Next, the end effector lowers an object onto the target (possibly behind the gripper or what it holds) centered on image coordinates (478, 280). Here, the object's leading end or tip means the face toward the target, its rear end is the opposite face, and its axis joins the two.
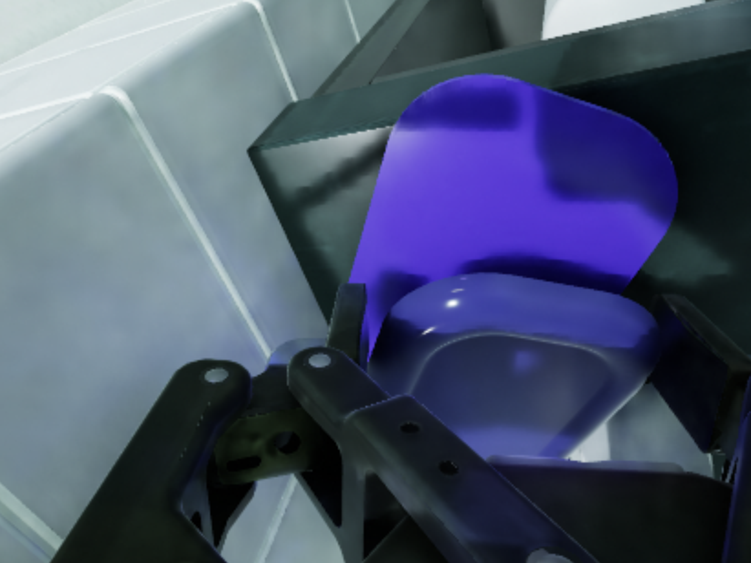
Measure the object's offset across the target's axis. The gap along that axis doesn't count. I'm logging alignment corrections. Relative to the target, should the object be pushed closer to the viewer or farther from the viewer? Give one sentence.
It should be pushed closer to the viewer.

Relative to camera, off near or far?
Far

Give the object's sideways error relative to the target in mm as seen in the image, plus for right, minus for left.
+5.6 mm

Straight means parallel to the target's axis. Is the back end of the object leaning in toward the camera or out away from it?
away

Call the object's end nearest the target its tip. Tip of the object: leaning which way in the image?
Left
